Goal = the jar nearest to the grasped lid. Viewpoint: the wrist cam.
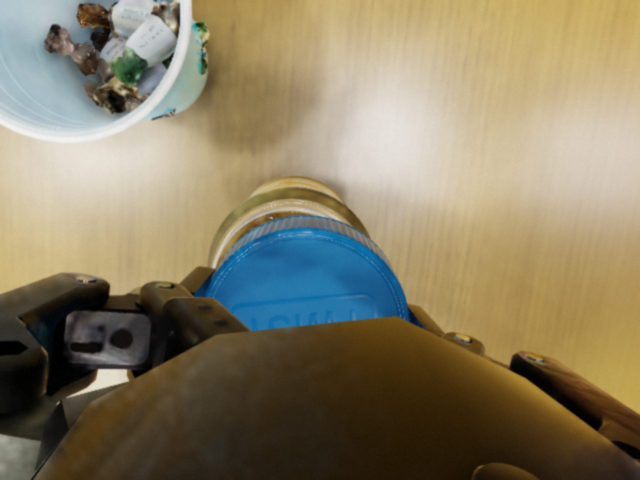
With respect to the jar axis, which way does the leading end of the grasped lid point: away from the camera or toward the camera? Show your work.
Leading end at [305, 309]
10 mm back along its center line: [305, 320]
If it were straight, that would be at [305, 318]
The difference has a component of 1.4 px away from the camera
At about 2.67 px/mm, that's 1.4 / 2.67 = 0.5 mm
Its back end leans asin(0.5 / 10) = 3° that way, so its leading end points toward the camera
Final answer: toward

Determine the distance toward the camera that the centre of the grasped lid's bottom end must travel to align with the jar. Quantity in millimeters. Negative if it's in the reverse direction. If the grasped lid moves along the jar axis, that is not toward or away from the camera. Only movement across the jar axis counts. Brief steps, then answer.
Leading end at [305, 309], jar at [291, 287]
Gap along the axis ≈ 9.7 mm
Pushed straight on, it lands at [305, 301]
Its miss has a component of 13.9 px away from the camera
Scale that way ≈ 2.43 px/mm
Offset = 13.9 / 2.43 = 5.7 mm
Final answer: 5.7

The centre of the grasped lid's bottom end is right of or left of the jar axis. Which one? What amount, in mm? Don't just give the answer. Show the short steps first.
Leading end at [305, 309], jar at [291, 287]
Gap along the axis ≈ 9.7 mm
Pushed straight on, it lands at [305, 301]
Its miss has a component of 14.0 px right
Scale that way ≈ 2.53 px/mm
Offset = 14.0 / 2.53 = 5.5 mm
Final answer: 5.5 mm right

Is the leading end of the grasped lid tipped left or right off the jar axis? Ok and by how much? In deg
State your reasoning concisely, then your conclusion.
Leading end at [305, 309]
10 mm back along its center line: [305, 320]
If it were straight, that would be at [305, 318]
The difference has a component of 0.6 px left
At about 2.82 px/mm, that's 0.6 / 2.82 = 0.2 mm
Its back end leans asin(0.2 / 10) = 1° that way, so its leading end points right
Final answer: 1° right

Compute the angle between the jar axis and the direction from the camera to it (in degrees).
17

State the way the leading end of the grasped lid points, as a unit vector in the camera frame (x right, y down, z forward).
[-0.02, -0.24, 0.97]

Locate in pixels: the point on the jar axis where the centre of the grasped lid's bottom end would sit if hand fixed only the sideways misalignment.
[290, 294]
